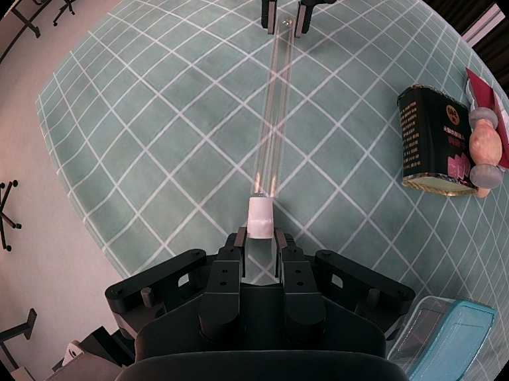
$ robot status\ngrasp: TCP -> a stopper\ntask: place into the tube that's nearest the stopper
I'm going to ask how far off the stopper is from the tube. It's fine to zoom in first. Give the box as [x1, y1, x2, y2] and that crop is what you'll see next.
[210, 150, 310, 250]
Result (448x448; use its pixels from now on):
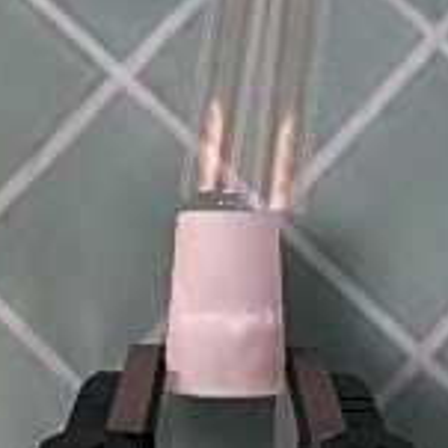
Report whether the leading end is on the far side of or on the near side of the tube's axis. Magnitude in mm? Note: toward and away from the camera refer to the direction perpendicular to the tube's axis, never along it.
Hard to tell from this view: somewhere between 11.0 mm to the near side and 11.0 mm to the far side. A closer look or another angle would help.
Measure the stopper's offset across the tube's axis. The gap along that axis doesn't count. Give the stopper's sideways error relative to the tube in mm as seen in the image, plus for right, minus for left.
-1.9 mm
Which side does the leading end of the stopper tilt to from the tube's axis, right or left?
left
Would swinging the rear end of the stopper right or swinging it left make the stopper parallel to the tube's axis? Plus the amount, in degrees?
7° left
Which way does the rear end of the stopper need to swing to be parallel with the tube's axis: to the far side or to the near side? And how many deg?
1° to the near side
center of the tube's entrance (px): [241, 203]
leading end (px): [228, 213]
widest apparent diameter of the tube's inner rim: 114 px
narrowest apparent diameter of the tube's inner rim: 10 px
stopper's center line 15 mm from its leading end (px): [226, 307]
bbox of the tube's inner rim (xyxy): [185, 194, 298, 212]
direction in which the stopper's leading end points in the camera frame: [0.02, -1.00, 0.09]
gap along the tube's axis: 1.8 mm
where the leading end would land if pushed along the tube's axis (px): [229, 202]
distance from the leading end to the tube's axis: 1.9 mm
